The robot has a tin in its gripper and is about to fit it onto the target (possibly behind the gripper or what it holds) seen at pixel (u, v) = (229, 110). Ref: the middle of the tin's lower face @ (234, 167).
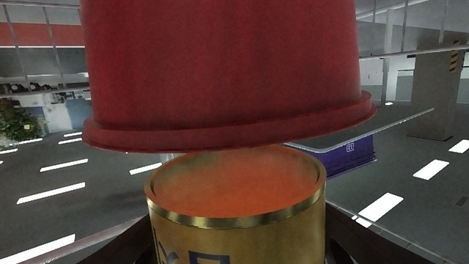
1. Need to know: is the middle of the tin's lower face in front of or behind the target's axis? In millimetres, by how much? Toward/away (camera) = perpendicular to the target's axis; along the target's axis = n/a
Unclear from this view: probably between 18.0 mm in front and 5.0 mm in front. A closer look or another angle would help.
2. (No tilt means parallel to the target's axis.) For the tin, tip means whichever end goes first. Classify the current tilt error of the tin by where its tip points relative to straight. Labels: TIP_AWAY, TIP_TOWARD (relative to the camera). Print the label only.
TIP_AWAY
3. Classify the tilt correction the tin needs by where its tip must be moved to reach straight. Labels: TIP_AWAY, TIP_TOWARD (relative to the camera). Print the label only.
TIP_TOWARD
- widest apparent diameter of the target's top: 297 px
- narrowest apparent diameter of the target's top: 51 px
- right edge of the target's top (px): (352, 99)
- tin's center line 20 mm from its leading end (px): (237, 208)
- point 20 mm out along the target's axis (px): (233, 153)
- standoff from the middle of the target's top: 24.1 mm
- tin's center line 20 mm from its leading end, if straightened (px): (238, 207)
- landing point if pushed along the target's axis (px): (229, 112)
